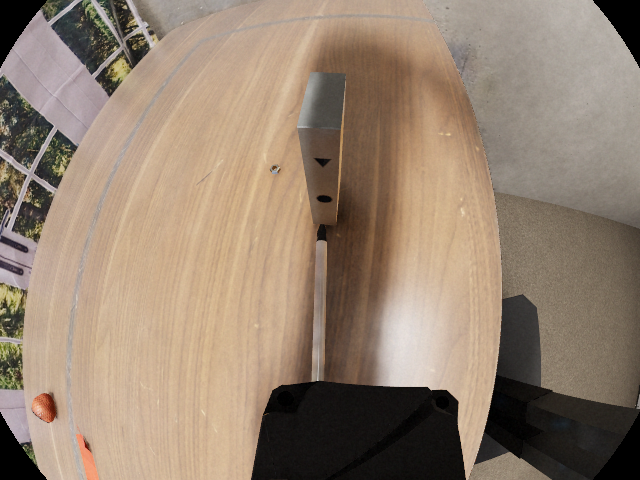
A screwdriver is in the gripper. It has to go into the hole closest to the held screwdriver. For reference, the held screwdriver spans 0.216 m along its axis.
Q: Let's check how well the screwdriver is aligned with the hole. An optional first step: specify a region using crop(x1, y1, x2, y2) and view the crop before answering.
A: crop(270, 170, 380, 280)
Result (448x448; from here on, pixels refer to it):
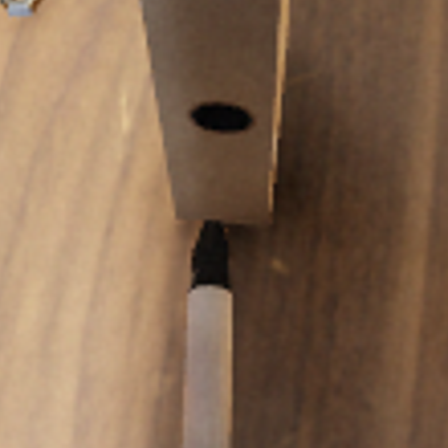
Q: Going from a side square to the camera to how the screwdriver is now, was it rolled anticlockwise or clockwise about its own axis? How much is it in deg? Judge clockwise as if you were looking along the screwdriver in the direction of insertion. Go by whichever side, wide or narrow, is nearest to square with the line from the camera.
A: Unclear from this view: probably between 18° clockwise and 25° anticlockwise. A closer look or another angle would help.
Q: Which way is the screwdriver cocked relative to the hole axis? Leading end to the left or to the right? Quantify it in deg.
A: 5° left
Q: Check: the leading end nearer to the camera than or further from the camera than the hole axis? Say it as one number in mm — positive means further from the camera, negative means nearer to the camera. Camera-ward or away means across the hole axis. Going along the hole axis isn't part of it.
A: -6.2
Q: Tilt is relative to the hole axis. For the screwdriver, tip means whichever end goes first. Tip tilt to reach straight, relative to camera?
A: 6° toward the camera.
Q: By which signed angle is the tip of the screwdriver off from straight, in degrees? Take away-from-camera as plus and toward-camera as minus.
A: +6°
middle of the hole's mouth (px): x=221, y=118
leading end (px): x=212, y=223
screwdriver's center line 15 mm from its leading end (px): x=209, y=323
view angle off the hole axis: 62°
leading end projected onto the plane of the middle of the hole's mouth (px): x=226, y=99
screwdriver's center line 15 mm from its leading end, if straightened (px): x=200, y=326
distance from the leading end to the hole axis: 6.2 mm
